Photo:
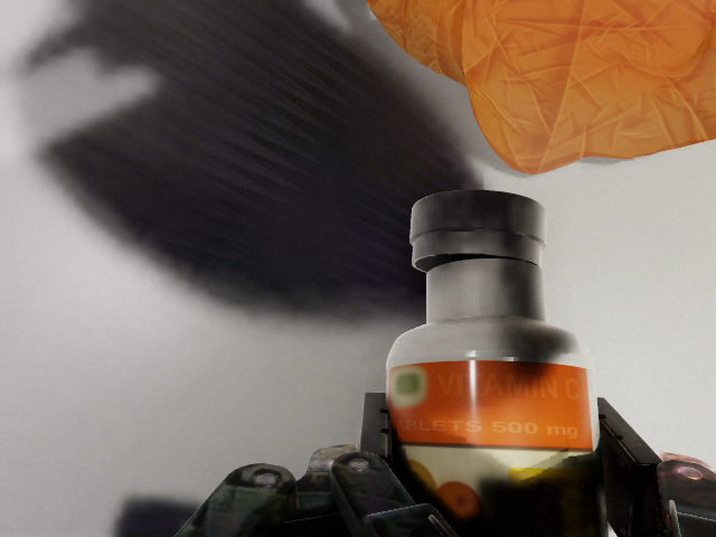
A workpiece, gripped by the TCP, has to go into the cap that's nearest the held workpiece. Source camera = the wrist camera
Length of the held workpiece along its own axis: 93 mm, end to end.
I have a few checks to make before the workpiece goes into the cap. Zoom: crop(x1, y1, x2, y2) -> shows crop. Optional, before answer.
crop(310, 167, 680, 537)
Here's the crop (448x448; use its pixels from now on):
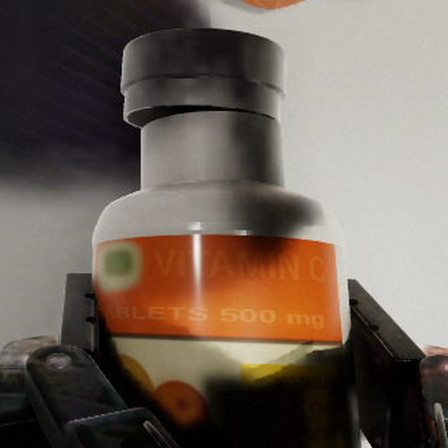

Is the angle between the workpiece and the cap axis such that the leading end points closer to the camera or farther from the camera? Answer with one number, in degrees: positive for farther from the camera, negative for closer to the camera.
+5

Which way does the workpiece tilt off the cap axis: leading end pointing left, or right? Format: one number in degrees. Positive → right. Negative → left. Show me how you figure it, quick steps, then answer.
Leading end at [210, 132]
50 mm back along its center line: [217, 353]
If it were straight, that would be at [200, 351]
The difference has a component of 16.5 px right
At about 4.68 px/mm, that's 16.5 / 4.68 = 3.5 mm
Its rear end leans asin(3.5 / 50) = 4° that way, so its leading end points left
=> -4

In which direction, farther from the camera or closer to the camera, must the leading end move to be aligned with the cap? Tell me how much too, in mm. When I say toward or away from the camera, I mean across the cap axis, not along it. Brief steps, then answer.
Leading end at [210, 132], cap at [199, 122]
Gap along the axis ≈ 2.9 mm
Pushed straight in, it lands at [210, 120]
Its miss has a component of 2.4 px closer to the camera
Scale that way ≈ 0.87 px/mm
Offset = 2.4 / 0.87 = 2.8 mm
=> 2.8 mm farther
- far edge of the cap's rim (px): [199, 136]
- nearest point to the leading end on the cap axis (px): [199, 133]
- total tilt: 6 deg
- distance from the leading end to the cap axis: 3.8 mm
